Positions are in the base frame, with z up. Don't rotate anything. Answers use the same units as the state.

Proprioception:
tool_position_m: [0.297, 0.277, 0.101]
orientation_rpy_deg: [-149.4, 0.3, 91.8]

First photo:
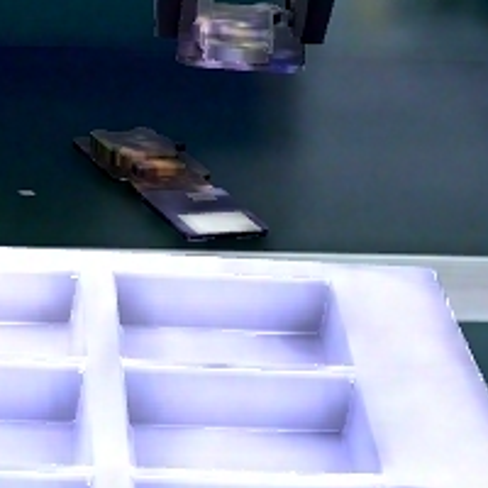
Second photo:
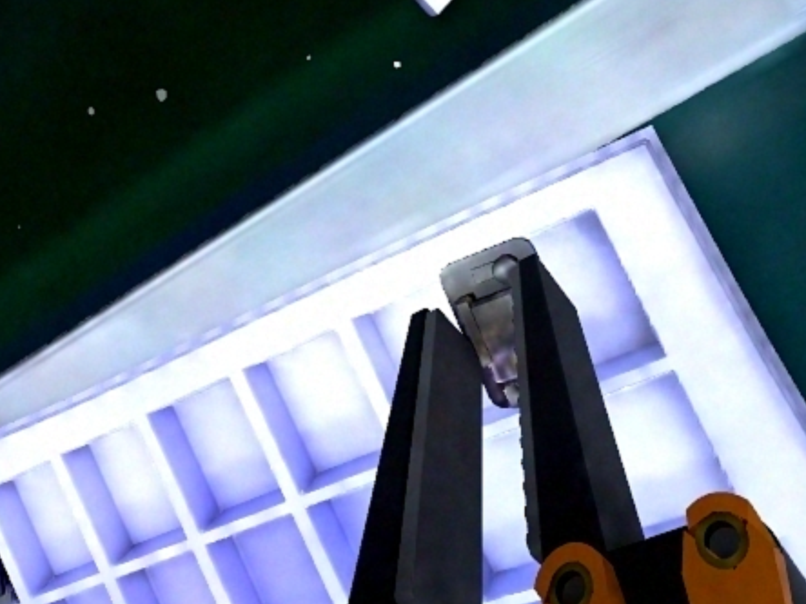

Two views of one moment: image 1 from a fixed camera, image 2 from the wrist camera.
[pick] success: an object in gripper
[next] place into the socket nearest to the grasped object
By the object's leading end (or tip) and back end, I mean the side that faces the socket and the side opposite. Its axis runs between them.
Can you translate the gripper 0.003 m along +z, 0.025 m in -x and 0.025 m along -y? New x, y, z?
[0.272, 0.252, 0.104]
